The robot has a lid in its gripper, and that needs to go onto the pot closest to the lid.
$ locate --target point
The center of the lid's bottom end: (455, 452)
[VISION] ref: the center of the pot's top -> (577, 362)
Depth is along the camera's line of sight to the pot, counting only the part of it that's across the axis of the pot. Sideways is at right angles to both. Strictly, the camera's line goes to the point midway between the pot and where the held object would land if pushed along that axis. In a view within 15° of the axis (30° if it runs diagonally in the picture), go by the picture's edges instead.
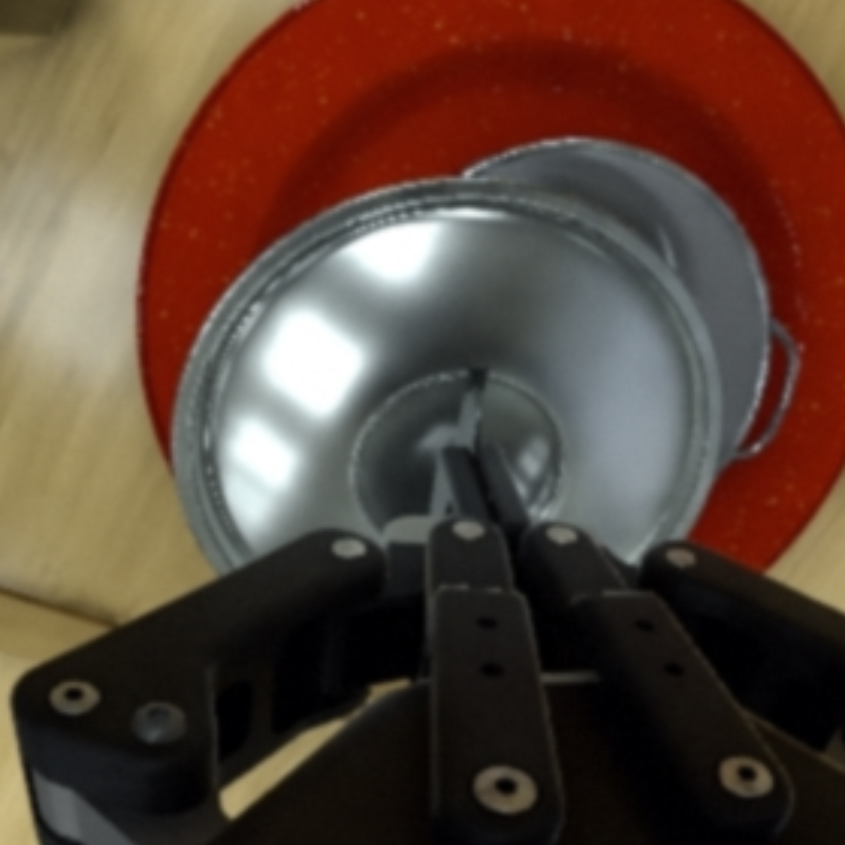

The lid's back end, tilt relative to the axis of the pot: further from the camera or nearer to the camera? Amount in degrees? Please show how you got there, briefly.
If it were straight, the lid would be seen about 24° from end-on
It's seen about 30° from end-on
Its back end leans 30 - 24 = 6° further from the camera, so its leading end points nearer to the camera
So: 6° further
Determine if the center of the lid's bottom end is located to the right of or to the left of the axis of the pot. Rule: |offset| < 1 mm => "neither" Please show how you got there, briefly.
Leading end at (455, 452), pot at (577, 362)
Gap along the axis ≈ 45.5 mm
Pushed straight on, it lands at (436, 386)
Its miss has a component of 135.0 px to the left
Scale that way ≈ 3.68 px/mm
Offset = 135.0 / 3.68 = 36.7 mm
So: left
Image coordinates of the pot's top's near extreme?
(470, 167)
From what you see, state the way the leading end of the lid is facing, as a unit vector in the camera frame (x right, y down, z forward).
[-0.01, -0.41, 0.91]
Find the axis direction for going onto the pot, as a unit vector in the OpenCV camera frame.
[0.02, -0.32, 0.95]
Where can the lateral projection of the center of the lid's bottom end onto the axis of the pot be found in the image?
(627, 422)
